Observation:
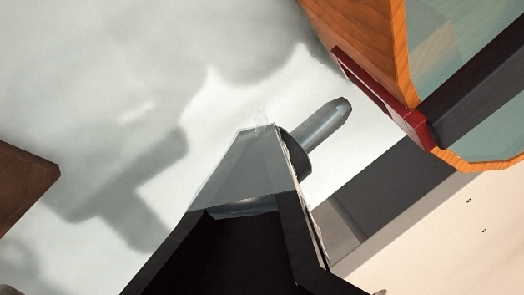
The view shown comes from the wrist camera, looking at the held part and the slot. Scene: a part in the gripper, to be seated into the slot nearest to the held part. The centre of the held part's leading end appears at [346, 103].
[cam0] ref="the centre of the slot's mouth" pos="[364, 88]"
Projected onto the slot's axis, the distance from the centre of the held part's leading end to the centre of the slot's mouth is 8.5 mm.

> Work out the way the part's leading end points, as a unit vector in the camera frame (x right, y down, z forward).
[0.76, -0.62, 0.19]
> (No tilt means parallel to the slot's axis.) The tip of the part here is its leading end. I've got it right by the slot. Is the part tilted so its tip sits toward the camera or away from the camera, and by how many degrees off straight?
Tip away from the camera, 18°
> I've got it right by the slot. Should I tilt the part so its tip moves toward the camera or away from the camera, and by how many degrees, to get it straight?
Tip toward the camera, 18°
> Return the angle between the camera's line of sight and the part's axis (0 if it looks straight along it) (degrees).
68°
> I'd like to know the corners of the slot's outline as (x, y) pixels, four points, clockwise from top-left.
[338, 60], [383, 102], [392, 118], [348, 76]
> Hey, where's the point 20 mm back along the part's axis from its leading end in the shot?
[296, 144]
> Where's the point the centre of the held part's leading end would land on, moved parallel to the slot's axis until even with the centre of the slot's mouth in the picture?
[368, 84]
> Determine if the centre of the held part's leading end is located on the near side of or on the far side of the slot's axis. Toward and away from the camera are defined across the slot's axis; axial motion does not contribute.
Near side
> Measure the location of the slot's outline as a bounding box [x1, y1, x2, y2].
[338, 60, 392, 118]
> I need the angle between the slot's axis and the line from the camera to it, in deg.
83°
